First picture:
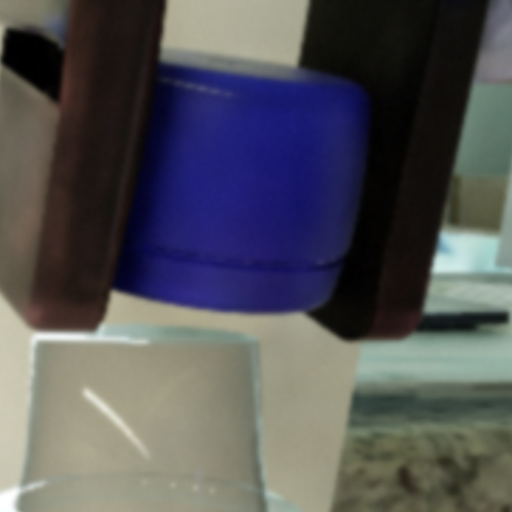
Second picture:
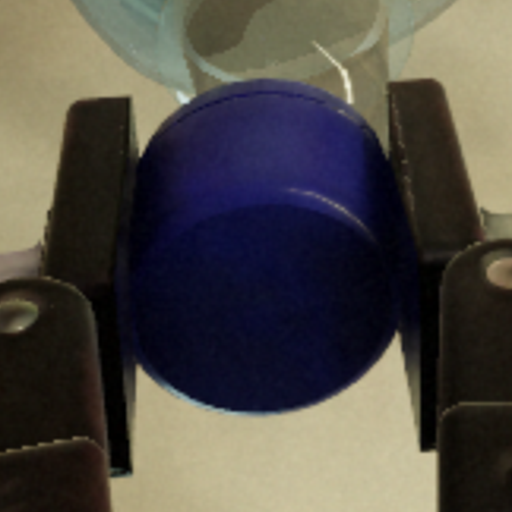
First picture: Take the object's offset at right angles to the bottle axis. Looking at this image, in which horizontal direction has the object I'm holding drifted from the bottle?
To the right.
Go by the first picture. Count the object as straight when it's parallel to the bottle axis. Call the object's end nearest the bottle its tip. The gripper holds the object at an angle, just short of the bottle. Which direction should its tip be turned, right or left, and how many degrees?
Right, 7 degrees
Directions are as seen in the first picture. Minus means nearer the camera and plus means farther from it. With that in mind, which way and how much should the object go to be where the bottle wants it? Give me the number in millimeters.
-2.2 mm
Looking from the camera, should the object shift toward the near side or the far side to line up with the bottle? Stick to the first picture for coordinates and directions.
Near side
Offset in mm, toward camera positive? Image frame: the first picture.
-2.2 mm
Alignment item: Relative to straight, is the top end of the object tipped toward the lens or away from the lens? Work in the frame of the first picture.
The top end is tipped 8° toward the lens.
